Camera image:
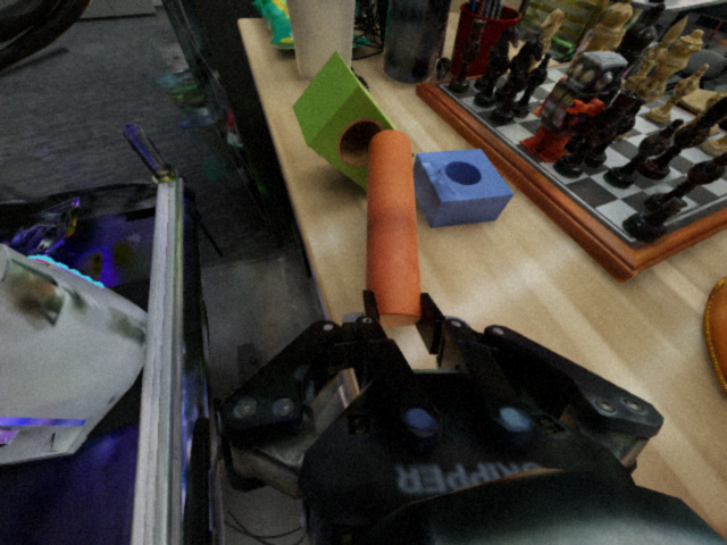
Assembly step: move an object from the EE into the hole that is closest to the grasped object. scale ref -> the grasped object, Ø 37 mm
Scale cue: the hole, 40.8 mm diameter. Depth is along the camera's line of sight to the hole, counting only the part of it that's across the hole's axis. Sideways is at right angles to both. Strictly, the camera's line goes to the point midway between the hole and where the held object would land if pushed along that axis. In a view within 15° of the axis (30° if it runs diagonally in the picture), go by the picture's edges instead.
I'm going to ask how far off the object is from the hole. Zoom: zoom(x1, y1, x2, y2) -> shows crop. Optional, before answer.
zoom(270, 30, 550, 310)
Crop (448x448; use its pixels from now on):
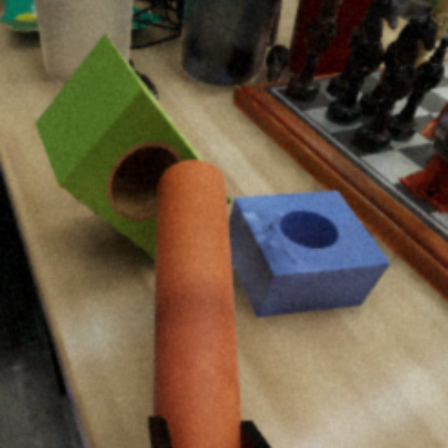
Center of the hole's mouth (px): (146, 183)
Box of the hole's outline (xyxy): [111, 146, 181, 216]
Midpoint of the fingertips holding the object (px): (196, 440)
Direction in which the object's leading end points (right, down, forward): [0.02, -0.92, 0.39]
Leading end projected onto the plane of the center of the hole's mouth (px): (179, 172)
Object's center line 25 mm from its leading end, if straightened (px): (209, 218)
